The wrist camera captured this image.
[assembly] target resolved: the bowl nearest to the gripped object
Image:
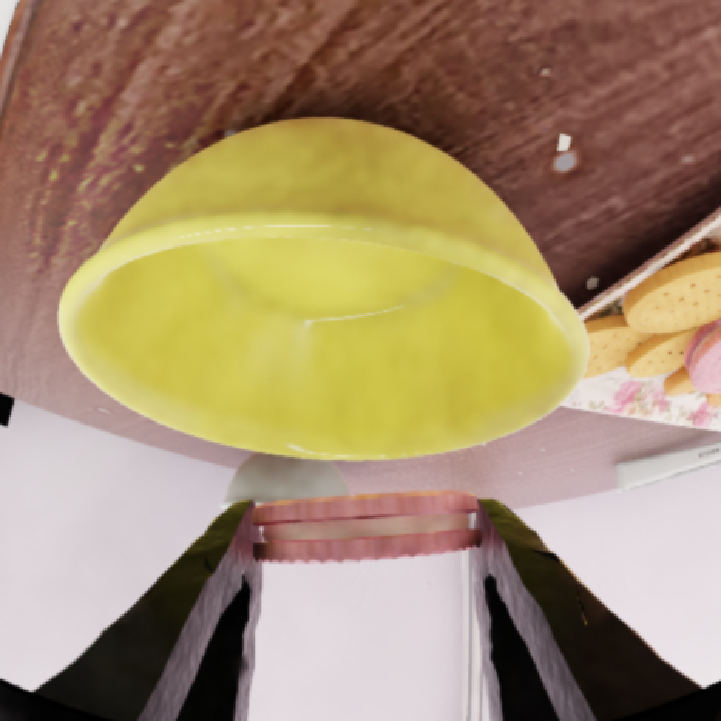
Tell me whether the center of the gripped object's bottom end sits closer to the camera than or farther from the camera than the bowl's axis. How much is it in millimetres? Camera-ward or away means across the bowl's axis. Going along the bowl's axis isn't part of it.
Farther, 2.5 mm

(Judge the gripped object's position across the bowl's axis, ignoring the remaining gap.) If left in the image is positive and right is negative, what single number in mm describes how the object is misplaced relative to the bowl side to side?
-10.9 mm

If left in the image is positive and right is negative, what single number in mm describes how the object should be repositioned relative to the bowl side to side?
+10.9 mm

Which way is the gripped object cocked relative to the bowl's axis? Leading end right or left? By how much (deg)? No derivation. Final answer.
Left, 5.2°

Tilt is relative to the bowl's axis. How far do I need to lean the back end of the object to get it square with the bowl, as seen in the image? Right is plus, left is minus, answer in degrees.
-5.2°

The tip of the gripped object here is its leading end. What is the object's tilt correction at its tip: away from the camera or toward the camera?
The tip needs 2.6° away from the camera.

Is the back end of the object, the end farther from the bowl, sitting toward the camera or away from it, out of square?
Away from it
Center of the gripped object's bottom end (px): (364, 505)
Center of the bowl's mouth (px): (318, 400)
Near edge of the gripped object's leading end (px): (372, 492)
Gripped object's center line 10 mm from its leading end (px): (367, 551)
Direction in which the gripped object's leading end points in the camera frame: [-0.07, -0.86, 0.50]
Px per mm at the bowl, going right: 4.5
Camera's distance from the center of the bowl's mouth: 10.7 cm
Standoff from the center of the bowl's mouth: 22.7 mm
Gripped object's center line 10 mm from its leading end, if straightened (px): (363, 551)
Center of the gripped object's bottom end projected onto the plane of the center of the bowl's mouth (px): (366, 406)
